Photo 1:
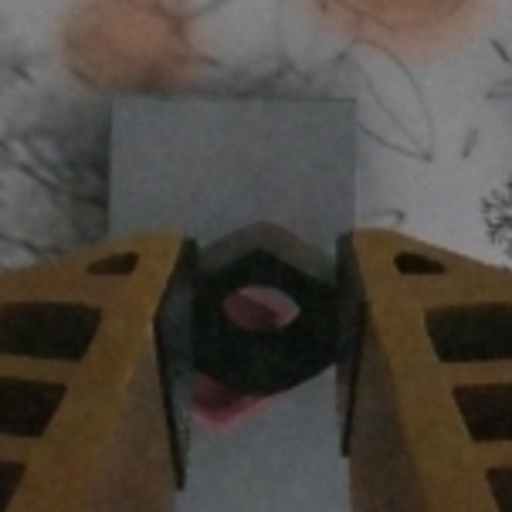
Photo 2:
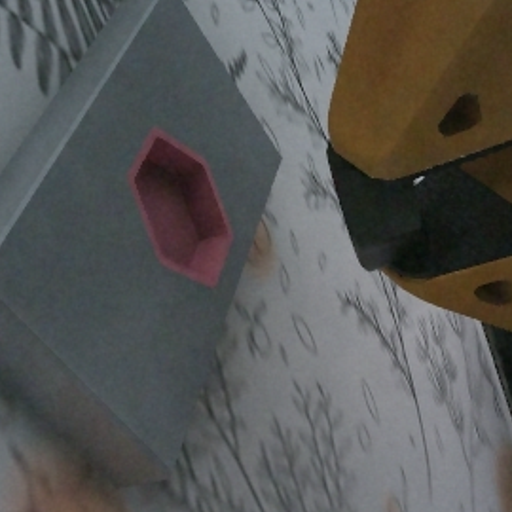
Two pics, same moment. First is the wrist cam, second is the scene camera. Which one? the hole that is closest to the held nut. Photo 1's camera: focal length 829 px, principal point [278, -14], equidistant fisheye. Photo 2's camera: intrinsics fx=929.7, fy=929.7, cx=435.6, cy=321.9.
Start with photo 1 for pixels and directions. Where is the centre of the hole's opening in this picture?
[218, 354]
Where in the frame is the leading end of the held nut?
[261, 291]
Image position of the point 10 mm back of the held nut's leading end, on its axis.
[259, 328]
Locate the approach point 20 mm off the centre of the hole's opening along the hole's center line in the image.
[238, 384]
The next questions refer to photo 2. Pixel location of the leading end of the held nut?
[343, 208]
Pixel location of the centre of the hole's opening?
[184, 208]
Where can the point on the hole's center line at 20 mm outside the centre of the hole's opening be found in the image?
[287, 175]
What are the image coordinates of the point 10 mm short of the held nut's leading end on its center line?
[410, 188]
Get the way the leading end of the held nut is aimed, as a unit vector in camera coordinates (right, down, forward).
[-0.96, 0.28, -0.02]
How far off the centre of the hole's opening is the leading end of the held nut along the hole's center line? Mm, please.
33.4 mm
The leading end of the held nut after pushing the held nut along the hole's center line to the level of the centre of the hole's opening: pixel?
[154, 265]
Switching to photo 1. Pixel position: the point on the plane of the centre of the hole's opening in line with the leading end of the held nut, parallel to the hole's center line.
[223, 262]
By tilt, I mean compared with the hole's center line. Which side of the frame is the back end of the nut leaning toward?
Left
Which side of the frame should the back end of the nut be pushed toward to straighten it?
Right
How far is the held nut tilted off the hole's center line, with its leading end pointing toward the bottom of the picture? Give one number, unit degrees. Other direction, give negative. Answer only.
-17
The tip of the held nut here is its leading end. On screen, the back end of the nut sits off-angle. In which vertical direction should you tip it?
Up
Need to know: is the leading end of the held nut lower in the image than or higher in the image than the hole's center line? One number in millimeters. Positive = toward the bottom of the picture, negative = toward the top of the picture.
-15.4
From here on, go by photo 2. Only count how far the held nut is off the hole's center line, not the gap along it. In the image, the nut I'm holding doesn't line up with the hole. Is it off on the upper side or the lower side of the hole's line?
lower
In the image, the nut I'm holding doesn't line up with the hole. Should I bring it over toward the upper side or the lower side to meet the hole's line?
upper
